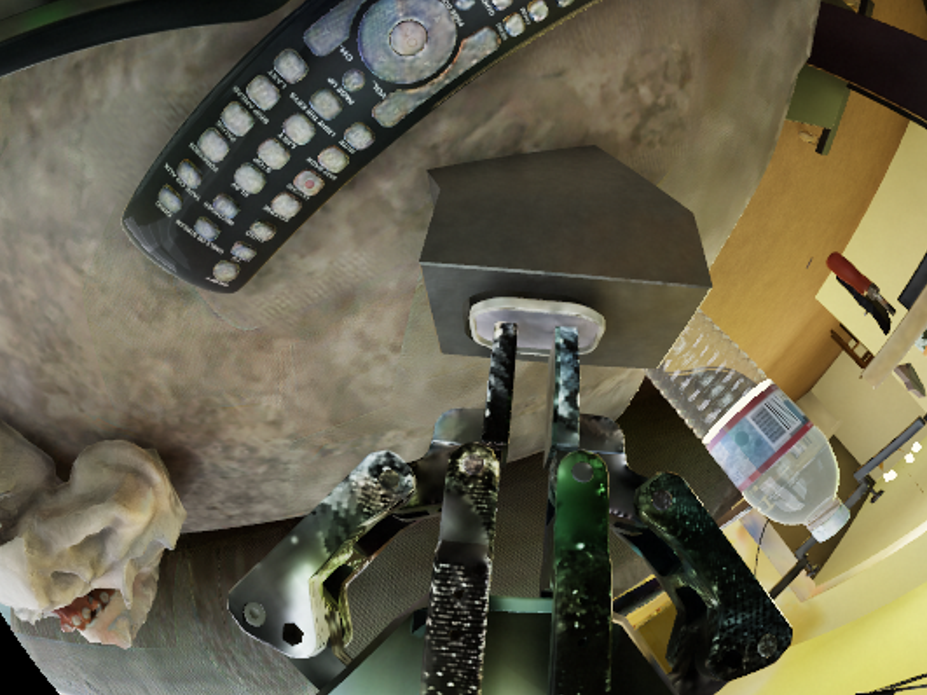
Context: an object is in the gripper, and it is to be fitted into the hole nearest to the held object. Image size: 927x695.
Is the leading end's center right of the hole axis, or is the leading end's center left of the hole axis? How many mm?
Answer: right, 2.9 mm

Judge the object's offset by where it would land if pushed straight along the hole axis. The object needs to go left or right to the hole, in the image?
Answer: Left

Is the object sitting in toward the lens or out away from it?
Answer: in

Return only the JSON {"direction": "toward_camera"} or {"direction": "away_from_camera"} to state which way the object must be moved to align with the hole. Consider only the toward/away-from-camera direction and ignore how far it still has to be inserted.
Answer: {"direction": "away_from_camera"}

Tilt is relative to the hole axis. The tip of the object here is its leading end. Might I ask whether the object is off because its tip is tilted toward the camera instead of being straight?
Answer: Yes

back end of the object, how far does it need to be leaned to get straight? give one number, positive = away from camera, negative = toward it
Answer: -7.5°
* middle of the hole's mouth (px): x=527, y=325
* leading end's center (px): x=536, y=325
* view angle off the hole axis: 58.5°
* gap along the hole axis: 3.2 mm
